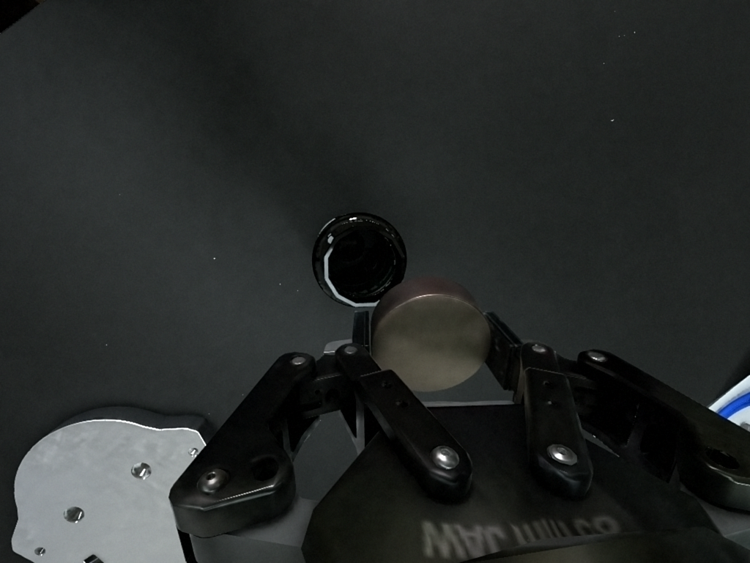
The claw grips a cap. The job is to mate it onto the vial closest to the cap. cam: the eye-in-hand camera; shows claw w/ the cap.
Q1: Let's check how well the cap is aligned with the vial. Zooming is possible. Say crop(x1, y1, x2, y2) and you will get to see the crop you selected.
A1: crop(300, 160, 540, 400)
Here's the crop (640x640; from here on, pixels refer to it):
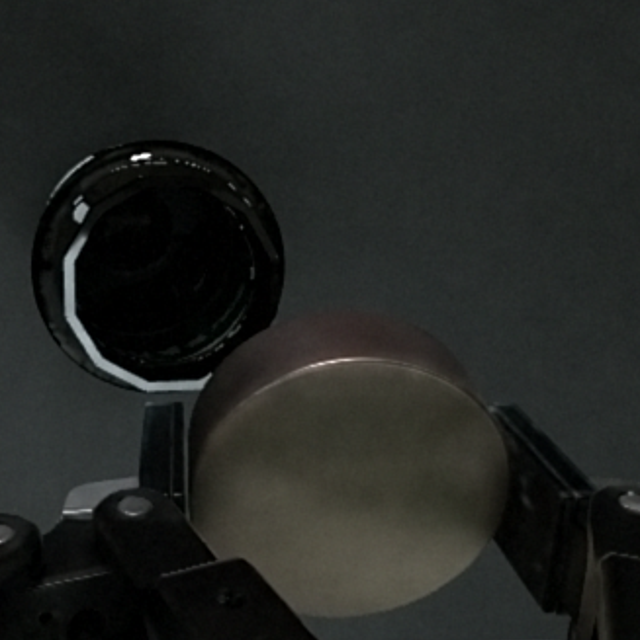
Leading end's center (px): (332, 439)
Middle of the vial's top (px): (173, 286)
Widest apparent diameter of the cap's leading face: 292 px
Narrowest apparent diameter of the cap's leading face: 237 px
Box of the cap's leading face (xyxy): [187, 309, 477, 550]
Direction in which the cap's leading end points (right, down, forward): [-0.02, -0.46, 0.89]
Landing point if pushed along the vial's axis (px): (286, 388)
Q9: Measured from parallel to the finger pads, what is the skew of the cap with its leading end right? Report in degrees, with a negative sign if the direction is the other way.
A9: 0
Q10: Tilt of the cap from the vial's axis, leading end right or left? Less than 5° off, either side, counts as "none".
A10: Right
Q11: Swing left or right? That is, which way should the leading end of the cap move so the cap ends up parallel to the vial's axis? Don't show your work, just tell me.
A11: Left
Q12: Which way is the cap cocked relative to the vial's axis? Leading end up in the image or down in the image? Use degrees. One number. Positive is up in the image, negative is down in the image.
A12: 16
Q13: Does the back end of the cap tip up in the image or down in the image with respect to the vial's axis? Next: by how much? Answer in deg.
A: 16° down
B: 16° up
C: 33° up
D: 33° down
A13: A
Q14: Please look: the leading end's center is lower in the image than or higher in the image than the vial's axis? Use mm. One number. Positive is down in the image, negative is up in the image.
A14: 24.1
